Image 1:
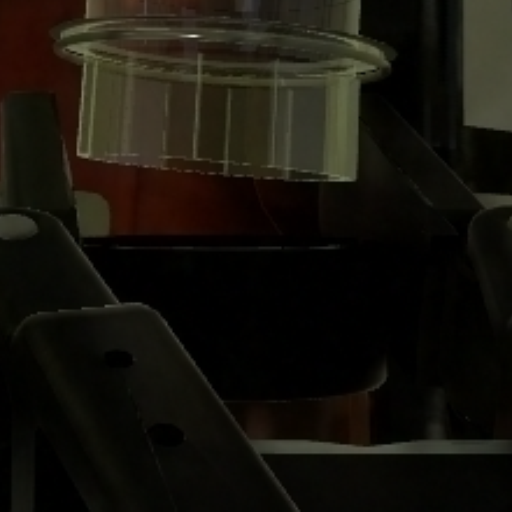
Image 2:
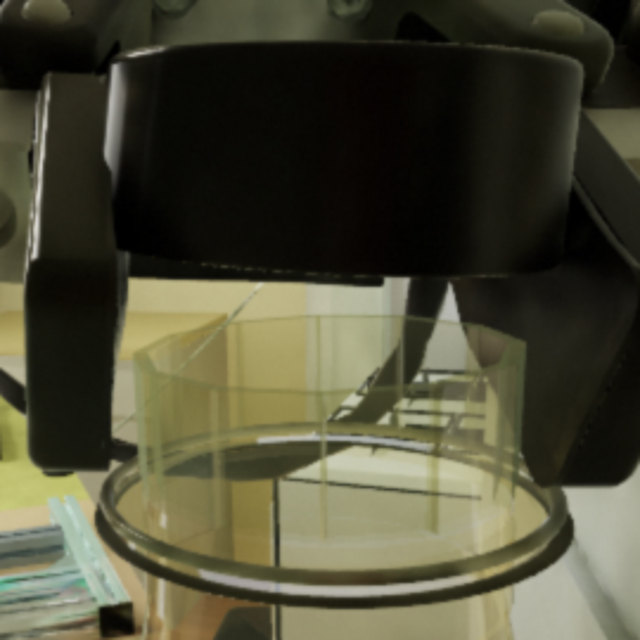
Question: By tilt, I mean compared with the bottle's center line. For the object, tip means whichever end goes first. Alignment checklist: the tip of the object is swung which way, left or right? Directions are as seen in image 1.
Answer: left
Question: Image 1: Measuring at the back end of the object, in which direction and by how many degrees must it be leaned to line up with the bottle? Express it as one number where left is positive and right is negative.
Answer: +5°
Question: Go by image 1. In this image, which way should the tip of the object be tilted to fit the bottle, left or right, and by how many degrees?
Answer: Right, 5 degrees
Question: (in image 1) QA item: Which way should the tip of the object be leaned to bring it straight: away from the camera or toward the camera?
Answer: The tip should be leaned 2° away from the camera.
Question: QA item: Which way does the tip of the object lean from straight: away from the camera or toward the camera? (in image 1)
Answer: The tip leans 2° toward the camera.
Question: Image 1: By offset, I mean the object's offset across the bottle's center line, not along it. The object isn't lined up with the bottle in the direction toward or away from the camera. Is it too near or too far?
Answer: Too near
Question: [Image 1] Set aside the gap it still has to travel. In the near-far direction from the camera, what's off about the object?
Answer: It's too near the camera.
